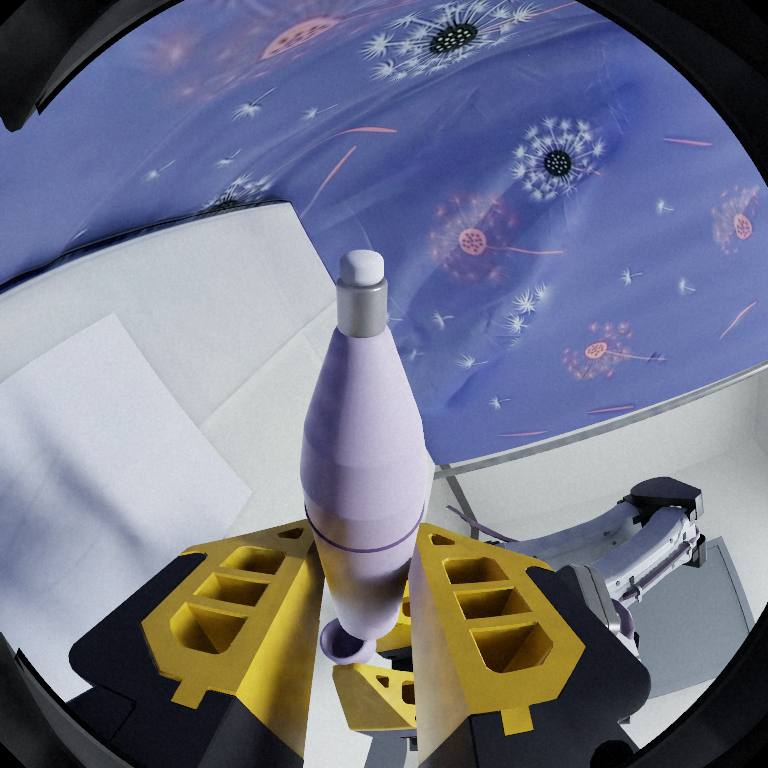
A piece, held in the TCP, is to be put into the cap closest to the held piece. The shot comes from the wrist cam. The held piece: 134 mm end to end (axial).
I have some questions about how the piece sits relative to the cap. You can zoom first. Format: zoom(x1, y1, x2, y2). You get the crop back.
zoom(280, 550, 460, 730)
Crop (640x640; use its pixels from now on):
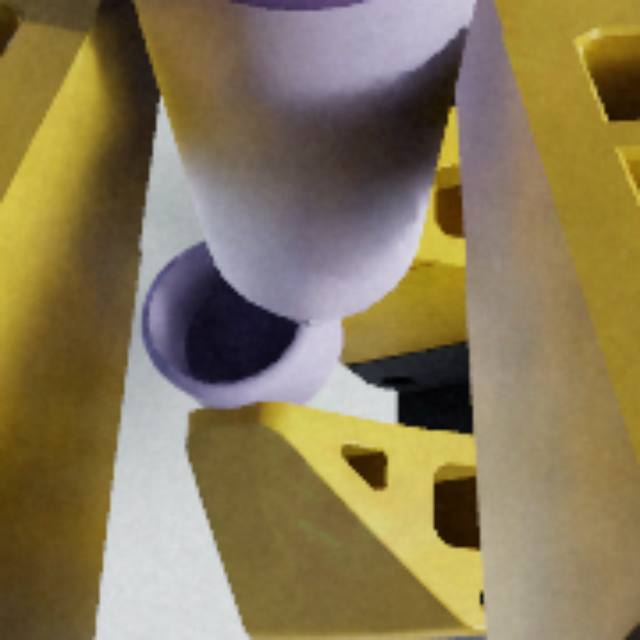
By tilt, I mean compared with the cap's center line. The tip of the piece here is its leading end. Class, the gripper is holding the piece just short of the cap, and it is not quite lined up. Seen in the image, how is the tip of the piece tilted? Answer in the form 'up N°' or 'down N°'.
up 7°
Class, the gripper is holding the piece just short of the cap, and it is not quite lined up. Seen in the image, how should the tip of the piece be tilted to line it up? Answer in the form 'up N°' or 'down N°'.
down 7°
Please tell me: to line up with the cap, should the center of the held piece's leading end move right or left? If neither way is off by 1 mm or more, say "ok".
Left
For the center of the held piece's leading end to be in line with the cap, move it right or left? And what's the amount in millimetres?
Left, 11.9 mm
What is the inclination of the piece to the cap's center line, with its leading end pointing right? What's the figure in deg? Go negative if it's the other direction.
-16
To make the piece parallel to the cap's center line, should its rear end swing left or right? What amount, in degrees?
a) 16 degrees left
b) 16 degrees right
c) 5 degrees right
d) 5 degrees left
a
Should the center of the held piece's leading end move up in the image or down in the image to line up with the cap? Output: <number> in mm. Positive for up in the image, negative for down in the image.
-4.4
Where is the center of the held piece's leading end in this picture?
(314, 257)
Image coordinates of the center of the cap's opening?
(224, 311)
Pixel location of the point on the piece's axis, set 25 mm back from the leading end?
(311, 193)
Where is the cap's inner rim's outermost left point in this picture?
(148, 313)
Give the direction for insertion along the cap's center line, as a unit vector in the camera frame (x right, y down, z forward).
[0.24, 0.83, 0.50]
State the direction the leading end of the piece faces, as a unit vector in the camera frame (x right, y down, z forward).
[-0.03, 0.79, 0.61]
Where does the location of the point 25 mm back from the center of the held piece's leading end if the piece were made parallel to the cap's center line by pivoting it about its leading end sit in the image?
(241, 166)
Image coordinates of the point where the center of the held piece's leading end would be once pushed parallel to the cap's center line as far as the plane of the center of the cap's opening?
(327, 272)
